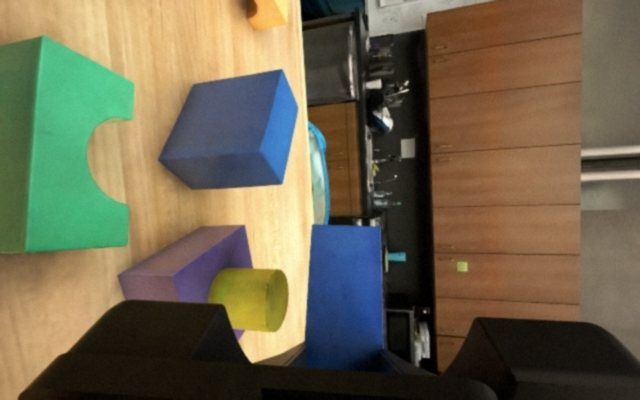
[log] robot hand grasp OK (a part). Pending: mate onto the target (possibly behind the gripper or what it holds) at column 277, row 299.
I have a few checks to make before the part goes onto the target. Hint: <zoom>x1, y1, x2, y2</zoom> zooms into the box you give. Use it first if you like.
<zoom>190, 140, 450, 400</zoom>
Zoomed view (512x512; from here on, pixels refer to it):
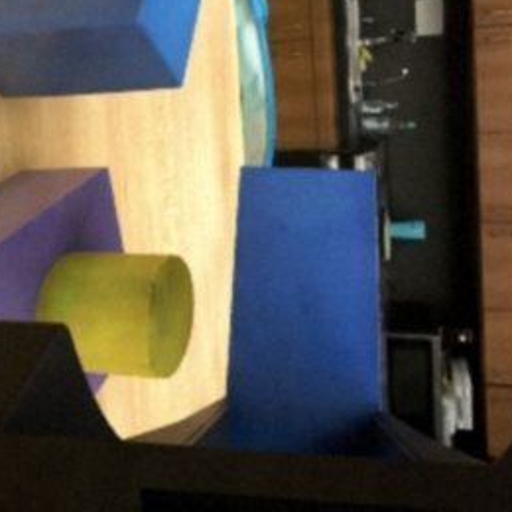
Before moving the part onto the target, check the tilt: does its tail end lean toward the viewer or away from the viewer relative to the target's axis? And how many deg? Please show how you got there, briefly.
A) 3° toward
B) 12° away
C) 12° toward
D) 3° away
If it were straight, the part would be seen about 73° from end-on
It's seen about 85° from end-on
Its tail end leans 85 - 73 = 12° away from the viewer, so its leading end points toward the viewer
Answer: B
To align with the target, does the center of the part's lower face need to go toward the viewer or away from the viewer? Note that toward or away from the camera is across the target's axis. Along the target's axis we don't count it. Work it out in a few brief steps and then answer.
Leading end at (243, 317), target at (172, 314)
Gap along the axis ≈ 25.3 mm
Pushed straight on, it lands at (167, 313)
Its miss has a component of 5.7 px toward the viewer
Scale that way ≈ 1.27 px/mm
Offset = 5.7 / 1.27 = 4.5 mm
Answer: away
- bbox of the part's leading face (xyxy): [218, 162, 257, 490]
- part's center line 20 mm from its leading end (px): (308, 321)
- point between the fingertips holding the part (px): (296, 415)
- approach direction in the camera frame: [-0.96, 0.04, 0.28]
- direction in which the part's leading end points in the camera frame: [-1.00, -0.02, 0.08]
